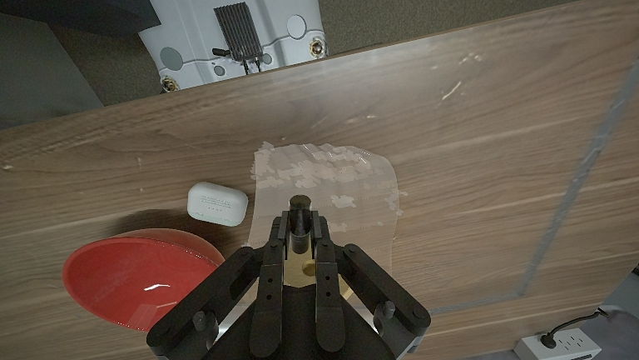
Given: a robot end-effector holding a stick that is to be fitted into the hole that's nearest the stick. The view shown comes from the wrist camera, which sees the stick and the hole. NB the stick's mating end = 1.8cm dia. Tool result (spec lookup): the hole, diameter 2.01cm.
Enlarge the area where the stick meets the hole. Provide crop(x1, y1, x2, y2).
crop(240, 170, 360, 290)
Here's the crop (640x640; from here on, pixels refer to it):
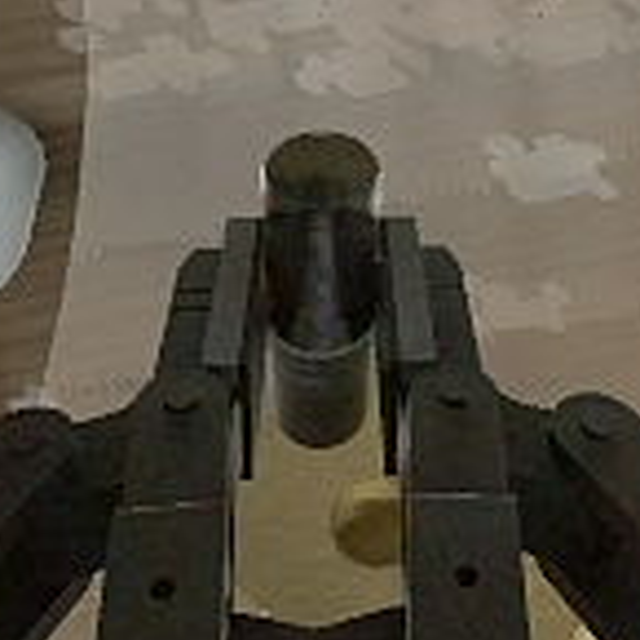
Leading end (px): [321, 408]
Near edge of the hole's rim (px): [377, 567]
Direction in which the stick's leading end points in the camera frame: [-0.06, 0.80, 0.59]
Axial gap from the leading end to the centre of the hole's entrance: 31.8 mm
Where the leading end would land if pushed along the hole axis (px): [317, 522]
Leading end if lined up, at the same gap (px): [387, 409]
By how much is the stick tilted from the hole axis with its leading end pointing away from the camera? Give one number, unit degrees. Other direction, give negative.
9
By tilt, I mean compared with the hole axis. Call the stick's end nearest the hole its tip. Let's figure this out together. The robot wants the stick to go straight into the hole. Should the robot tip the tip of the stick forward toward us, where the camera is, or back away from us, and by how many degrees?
Forward toward us, 9 degrees.
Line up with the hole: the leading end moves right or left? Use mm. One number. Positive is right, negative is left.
12.6
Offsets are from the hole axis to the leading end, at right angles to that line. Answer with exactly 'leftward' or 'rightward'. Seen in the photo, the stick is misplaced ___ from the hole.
leftward
